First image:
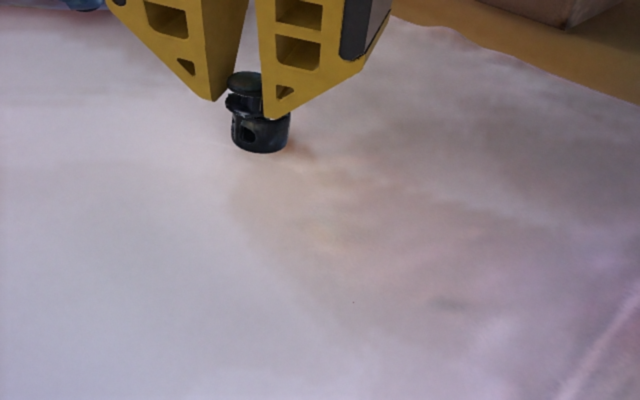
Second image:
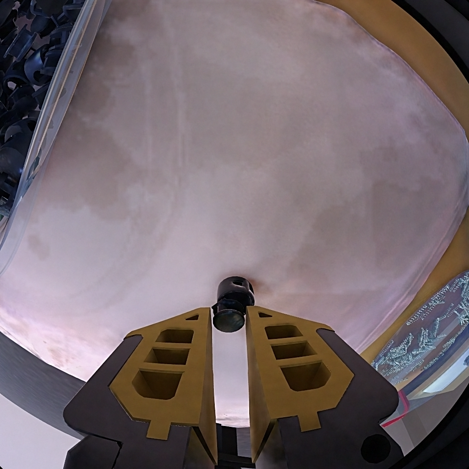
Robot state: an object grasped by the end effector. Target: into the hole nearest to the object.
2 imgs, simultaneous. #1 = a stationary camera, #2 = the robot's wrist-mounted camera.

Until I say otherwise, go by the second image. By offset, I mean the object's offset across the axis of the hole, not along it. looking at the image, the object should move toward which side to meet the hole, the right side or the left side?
the right side
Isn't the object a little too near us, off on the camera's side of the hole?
No
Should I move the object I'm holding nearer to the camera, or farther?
I should move it nearer.
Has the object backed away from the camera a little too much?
Yes
